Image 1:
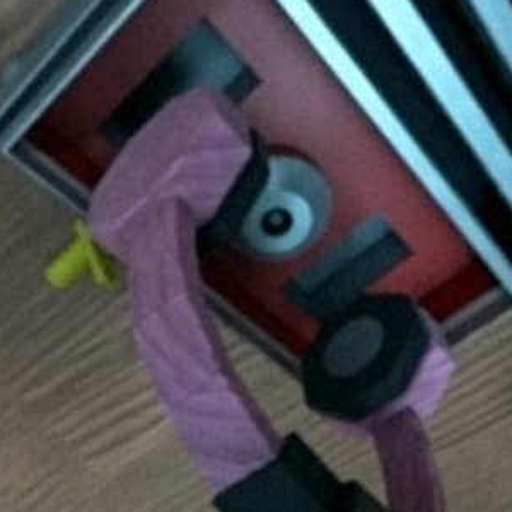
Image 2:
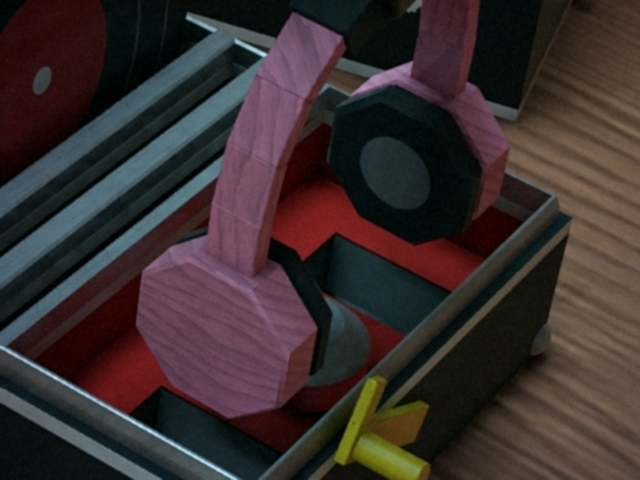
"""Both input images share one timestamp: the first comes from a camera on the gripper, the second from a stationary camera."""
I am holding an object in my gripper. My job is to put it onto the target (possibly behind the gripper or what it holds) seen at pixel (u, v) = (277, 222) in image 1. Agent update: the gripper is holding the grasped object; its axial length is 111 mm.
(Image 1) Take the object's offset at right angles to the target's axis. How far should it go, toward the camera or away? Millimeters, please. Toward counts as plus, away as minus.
+2.8 mm
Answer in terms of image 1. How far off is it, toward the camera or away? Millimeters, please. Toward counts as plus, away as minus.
-2.8 mm
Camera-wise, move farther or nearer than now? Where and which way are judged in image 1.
Nearer
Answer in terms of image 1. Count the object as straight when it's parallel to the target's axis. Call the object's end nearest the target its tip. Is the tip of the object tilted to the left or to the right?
The tip is tilted to the right.
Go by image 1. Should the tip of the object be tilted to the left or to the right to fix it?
The tip should be tilted to the left.
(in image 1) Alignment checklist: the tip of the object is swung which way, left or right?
right
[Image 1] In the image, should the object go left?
No
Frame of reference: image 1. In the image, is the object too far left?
Yes
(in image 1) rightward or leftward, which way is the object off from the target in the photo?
leftward
